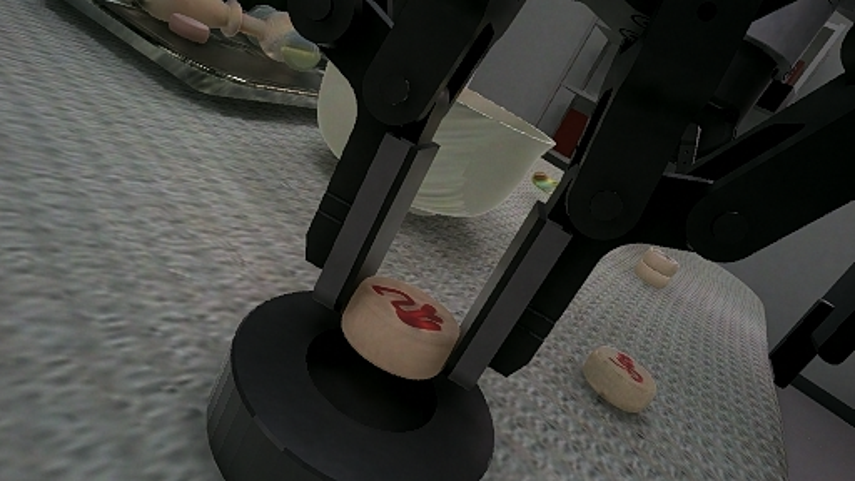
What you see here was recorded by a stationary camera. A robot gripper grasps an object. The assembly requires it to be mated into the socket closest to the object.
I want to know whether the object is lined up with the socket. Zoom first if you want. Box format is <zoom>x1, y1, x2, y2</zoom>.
<zoom>250, 251, 480, 481</zoom>
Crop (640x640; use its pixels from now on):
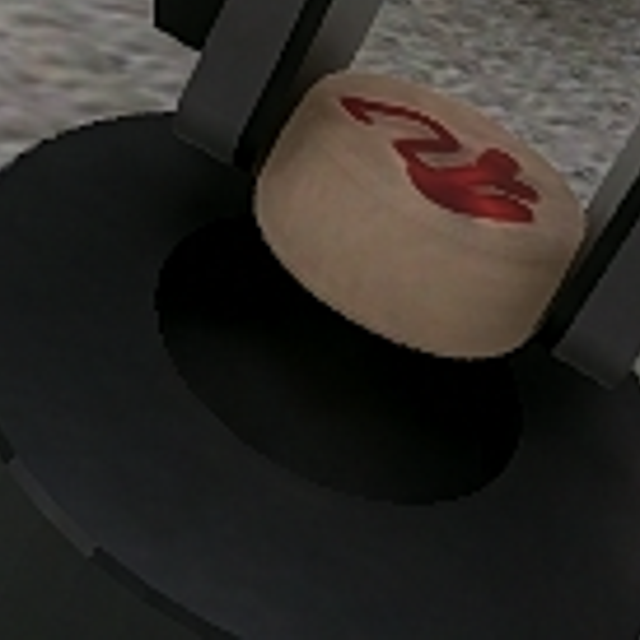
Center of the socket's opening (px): (345, 344)
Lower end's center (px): (390, 263)
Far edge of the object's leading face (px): (421, 209)
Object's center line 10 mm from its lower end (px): (449, 157)
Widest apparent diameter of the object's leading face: 311 px
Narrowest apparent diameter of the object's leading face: 140 px
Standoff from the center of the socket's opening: 3.4 mm
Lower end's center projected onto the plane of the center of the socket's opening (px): (372, 296)
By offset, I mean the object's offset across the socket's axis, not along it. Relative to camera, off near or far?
Far
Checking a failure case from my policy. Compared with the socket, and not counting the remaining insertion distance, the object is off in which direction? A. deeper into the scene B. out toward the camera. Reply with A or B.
A
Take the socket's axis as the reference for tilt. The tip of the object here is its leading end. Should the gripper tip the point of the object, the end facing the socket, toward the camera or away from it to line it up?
Away from it
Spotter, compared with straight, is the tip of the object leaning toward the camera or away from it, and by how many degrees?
Toward the camera, 6°
